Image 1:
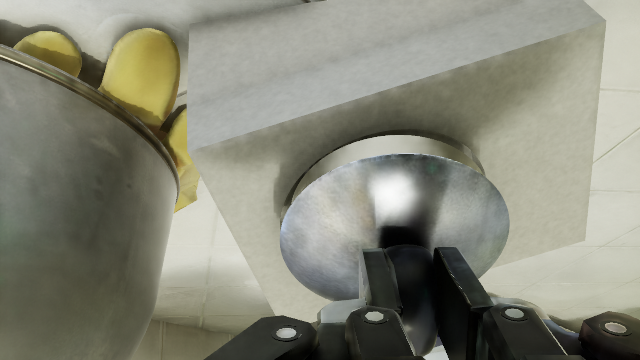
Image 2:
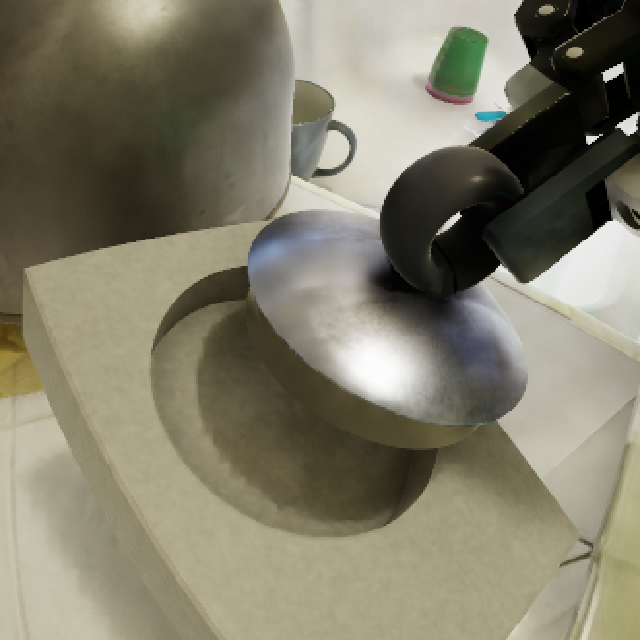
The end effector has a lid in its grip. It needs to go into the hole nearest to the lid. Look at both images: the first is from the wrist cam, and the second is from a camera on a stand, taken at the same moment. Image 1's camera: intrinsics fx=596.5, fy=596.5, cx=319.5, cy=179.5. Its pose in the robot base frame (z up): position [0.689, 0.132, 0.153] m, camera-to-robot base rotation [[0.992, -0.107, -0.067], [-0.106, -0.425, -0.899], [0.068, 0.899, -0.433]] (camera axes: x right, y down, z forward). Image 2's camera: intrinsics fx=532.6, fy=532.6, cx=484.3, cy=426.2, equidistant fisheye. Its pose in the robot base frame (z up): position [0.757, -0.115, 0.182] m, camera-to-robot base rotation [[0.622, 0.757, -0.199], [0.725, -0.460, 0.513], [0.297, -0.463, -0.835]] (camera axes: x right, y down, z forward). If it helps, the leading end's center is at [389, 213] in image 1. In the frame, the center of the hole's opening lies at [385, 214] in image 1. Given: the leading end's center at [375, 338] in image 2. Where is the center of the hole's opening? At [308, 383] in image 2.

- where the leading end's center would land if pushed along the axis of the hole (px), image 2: [350, 368]
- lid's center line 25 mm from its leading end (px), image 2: [424, 261]
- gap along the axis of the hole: 14 mm
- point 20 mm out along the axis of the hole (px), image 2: [344, 335]
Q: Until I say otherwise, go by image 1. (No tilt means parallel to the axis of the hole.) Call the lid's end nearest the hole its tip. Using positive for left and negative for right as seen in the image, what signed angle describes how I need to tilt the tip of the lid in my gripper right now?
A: 9°
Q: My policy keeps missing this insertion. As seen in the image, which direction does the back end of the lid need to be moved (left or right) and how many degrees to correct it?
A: Right, 9 degrees
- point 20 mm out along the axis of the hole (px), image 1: [399, 254]
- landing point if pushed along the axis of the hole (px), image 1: [379, 186]
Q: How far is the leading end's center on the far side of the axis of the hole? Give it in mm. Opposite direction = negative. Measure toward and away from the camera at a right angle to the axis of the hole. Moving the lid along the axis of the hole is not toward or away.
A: -15
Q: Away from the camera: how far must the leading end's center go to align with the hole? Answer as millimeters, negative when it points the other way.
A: +15
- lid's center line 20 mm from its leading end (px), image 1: [396, 258]
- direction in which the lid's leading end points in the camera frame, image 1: [-0.02, -0.67, 0.74]
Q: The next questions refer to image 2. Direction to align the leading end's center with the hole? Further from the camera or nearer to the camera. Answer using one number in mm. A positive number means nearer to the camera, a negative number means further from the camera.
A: +14
